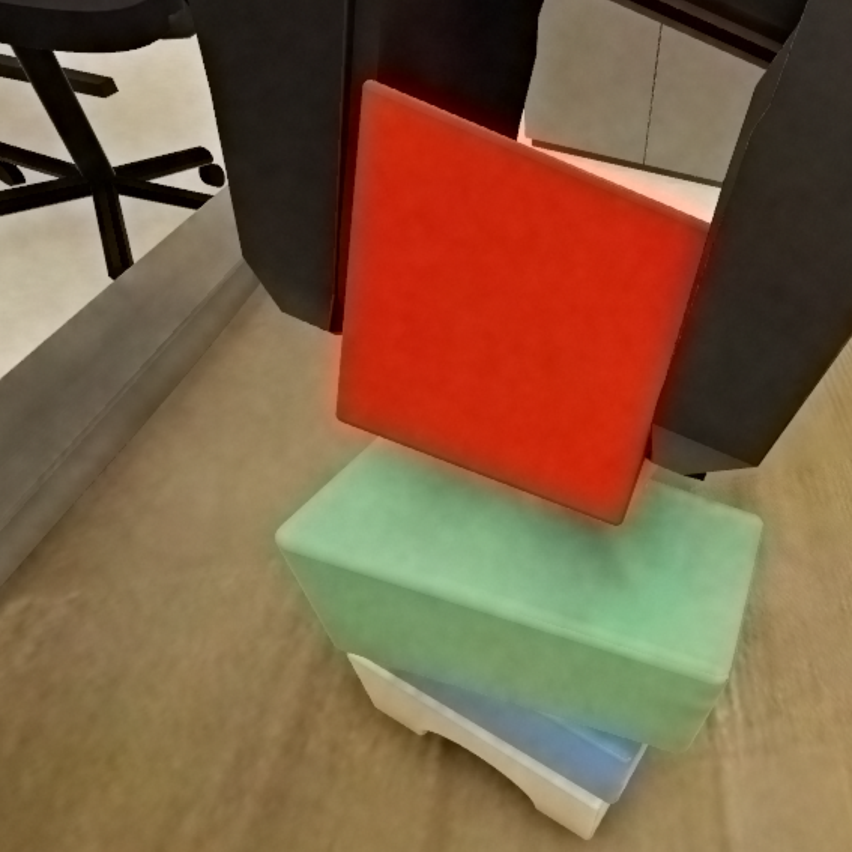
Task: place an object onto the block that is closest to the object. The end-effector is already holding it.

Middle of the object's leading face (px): (537, 434)
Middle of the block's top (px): (552, 522)
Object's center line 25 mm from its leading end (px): (591, 217)
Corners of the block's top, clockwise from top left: (264, 534), (412, 394), (768, 514), (731, 684)
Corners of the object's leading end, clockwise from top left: (332, 421), (481, 367), (673, 443), (619, 531)
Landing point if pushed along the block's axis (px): (537, 511)
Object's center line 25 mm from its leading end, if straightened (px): (537, 227)
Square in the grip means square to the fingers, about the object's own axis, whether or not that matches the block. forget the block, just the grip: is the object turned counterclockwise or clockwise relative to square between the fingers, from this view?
counterclockwise
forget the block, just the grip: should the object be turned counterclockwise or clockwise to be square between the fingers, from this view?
clockwise
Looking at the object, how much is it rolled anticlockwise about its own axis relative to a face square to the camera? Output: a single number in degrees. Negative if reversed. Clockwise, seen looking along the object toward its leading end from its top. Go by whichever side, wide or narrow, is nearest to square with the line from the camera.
-17.9
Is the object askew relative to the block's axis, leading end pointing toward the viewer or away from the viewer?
Toward
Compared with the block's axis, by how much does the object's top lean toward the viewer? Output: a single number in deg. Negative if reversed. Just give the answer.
-19.3
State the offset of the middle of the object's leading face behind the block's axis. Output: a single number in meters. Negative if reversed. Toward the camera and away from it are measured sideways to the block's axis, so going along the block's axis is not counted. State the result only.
0.0019
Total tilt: 22.4°
